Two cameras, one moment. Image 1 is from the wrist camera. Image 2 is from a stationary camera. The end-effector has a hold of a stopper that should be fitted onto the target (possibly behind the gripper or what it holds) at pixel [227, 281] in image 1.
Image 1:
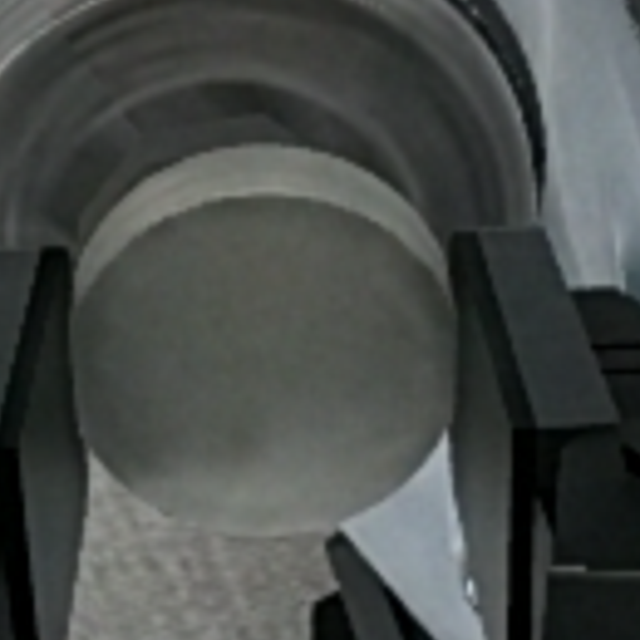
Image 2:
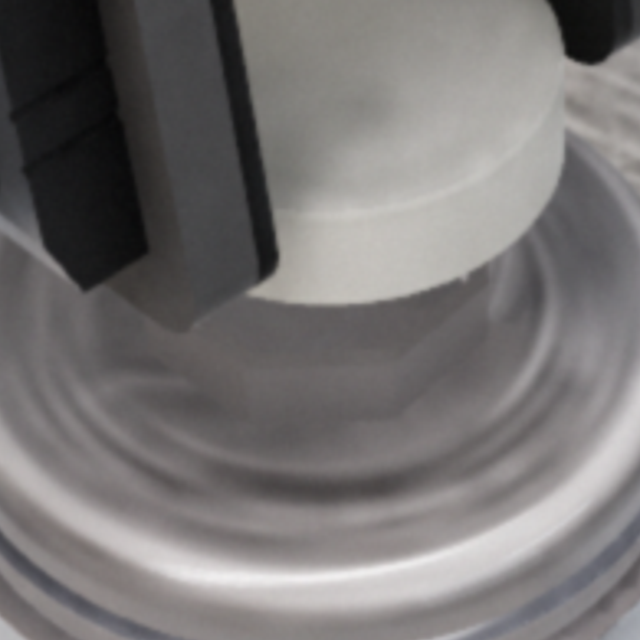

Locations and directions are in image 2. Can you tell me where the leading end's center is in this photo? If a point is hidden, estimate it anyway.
(339, 142)

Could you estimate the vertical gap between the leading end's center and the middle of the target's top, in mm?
7.2

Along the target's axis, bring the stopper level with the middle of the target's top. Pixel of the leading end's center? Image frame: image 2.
(340, 216)

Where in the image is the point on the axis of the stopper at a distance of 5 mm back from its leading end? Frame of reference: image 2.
(335, 87)

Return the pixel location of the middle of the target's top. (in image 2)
(313, 238)

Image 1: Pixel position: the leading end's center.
(262, 323)

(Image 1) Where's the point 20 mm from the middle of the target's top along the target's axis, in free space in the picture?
(230, 421)

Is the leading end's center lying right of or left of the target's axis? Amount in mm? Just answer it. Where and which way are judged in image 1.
2.7 mm right

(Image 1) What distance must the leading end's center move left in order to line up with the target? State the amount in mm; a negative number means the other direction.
2.7

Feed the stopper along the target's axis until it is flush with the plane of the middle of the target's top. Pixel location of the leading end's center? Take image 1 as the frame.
(259, 276)

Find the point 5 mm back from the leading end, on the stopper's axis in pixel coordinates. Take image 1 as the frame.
(263, 354)

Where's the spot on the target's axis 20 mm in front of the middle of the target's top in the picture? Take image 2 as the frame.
(310, 25)

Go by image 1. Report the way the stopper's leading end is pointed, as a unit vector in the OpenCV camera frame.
[-0.02, -0.56, 0.83]

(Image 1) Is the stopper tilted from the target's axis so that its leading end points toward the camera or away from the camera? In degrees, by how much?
3 degrees away

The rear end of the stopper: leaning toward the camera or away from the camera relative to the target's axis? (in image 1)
Toward

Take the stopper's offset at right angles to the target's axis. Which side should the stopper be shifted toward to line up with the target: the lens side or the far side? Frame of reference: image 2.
the lens side

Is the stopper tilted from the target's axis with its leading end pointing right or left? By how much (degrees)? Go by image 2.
2 degrees right

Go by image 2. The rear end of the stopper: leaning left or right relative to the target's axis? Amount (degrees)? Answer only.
2 degrees left

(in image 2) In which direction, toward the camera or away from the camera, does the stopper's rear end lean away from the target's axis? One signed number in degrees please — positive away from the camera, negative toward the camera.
2

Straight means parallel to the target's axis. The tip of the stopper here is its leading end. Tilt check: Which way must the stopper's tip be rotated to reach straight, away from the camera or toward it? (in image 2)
The tip must be rotated 2° away from the camera.
